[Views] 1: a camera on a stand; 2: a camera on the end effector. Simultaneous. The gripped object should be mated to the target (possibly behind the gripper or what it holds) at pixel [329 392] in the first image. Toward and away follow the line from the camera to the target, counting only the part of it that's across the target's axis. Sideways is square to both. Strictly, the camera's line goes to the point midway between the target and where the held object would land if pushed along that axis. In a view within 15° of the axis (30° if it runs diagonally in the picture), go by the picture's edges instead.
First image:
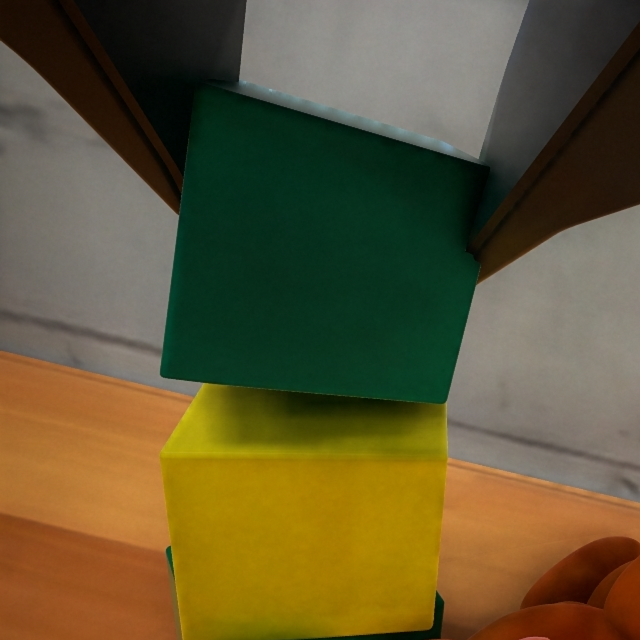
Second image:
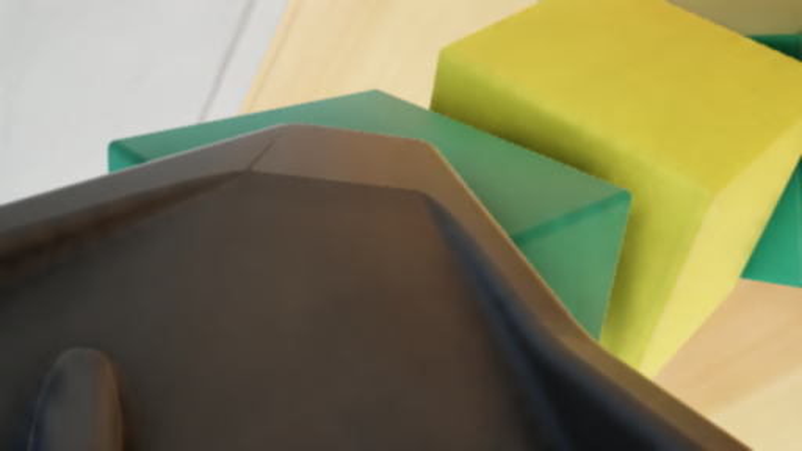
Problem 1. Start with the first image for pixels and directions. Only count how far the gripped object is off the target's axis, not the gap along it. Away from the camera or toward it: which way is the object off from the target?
away

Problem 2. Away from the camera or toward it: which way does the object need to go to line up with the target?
toward

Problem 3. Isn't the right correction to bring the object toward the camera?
Yes

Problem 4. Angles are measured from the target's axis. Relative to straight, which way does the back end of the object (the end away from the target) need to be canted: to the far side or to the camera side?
Camera side

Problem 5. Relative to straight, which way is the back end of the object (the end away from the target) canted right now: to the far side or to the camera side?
Far side

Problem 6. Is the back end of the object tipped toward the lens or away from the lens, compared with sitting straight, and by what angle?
Away from the lens, 5°

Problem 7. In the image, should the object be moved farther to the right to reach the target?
Yes

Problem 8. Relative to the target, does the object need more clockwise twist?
Yes.

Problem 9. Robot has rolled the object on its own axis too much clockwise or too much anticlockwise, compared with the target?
anticlockwise

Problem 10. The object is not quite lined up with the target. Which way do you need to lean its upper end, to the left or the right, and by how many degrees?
To the left, 9°

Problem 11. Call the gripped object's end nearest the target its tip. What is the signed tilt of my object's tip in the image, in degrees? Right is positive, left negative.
-9°

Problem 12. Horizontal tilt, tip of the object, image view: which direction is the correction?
Right
